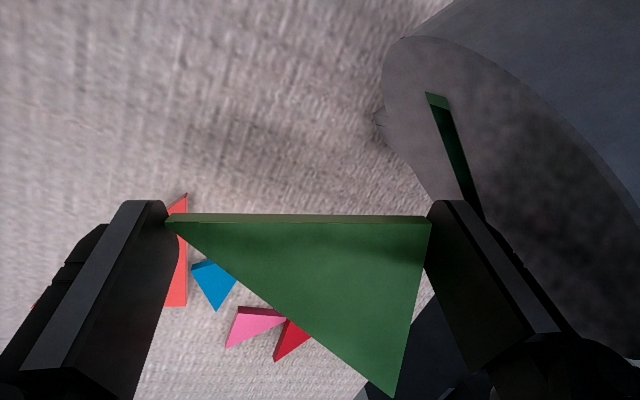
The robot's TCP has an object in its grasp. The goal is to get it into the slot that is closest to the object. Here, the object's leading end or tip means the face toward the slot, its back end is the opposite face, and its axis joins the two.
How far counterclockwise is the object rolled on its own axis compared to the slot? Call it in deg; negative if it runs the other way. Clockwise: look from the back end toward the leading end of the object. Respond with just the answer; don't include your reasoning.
10
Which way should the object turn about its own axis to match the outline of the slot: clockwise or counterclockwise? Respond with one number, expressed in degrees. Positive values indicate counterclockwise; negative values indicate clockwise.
-10
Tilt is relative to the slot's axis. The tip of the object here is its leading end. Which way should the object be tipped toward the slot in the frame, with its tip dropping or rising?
dropping
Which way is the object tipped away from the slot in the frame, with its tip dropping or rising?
rising
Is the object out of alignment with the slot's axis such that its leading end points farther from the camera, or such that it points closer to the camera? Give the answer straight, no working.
closer
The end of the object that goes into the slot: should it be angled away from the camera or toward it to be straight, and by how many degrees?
Away from the camera, 4°
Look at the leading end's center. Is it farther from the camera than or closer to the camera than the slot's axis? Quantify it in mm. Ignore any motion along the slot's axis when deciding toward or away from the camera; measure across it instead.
0.4 mm farther
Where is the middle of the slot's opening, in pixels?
(469, 194)
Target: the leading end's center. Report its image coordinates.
(428, 219)
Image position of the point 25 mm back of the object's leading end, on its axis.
(362, 271)
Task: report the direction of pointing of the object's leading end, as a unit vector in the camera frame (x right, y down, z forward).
[0.75, -0.65, -0.15]
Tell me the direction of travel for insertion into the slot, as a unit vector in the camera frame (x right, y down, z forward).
[0.83, -0.55, -0.11]
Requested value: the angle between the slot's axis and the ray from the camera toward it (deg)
72
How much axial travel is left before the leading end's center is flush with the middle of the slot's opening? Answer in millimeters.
13.4 mm
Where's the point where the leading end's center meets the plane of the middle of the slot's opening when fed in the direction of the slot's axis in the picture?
(469, 194)
